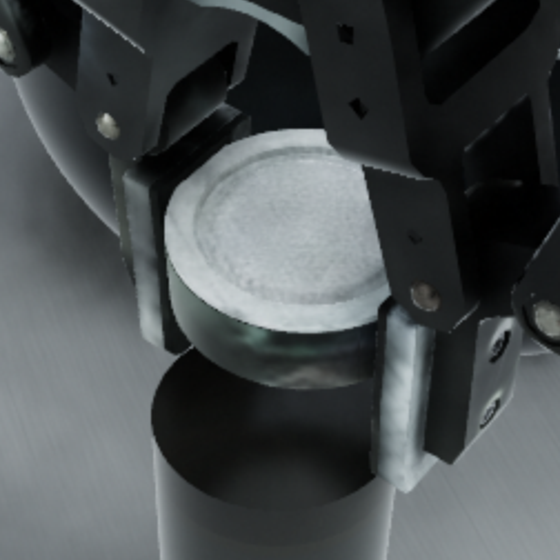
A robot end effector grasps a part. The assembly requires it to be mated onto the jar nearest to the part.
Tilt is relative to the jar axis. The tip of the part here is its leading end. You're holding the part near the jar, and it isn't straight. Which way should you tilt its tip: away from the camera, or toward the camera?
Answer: toward
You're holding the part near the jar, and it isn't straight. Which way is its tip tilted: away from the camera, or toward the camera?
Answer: away
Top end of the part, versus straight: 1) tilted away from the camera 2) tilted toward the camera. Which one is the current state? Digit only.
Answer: 2
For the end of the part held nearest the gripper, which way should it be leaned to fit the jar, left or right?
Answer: right
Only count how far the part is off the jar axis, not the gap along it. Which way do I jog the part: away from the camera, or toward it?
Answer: toward
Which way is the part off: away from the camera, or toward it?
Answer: away
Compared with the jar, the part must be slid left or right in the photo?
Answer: Left
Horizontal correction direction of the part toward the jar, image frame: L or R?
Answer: L
